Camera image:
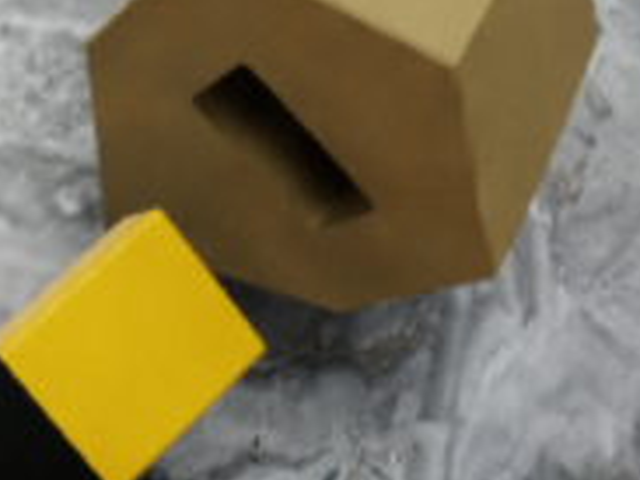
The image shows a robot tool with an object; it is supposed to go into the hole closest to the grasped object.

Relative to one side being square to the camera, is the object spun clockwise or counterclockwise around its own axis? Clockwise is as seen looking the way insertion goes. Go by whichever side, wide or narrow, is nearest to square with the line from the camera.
Clockwise
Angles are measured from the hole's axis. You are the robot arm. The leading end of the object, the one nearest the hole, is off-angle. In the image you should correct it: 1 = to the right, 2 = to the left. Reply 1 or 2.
2
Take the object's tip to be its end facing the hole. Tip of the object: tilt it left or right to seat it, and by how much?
Left by 9°
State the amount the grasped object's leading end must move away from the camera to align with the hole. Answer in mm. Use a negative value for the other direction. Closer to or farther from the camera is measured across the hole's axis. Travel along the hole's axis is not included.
-16.5
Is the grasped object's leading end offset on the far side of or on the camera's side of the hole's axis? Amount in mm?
Far side, 16.5 mm
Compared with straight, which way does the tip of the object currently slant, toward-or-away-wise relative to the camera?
Toward the camera
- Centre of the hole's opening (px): (282,152)
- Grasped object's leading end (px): (196,280)
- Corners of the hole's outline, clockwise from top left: (188,99), (243,61), (378,209), (313,232)
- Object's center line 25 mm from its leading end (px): (80,390)
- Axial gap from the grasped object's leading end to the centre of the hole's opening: 17.1 mm
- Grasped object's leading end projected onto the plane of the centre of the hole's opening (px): (251,205)
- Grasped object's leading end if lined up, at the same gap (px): (224,232)
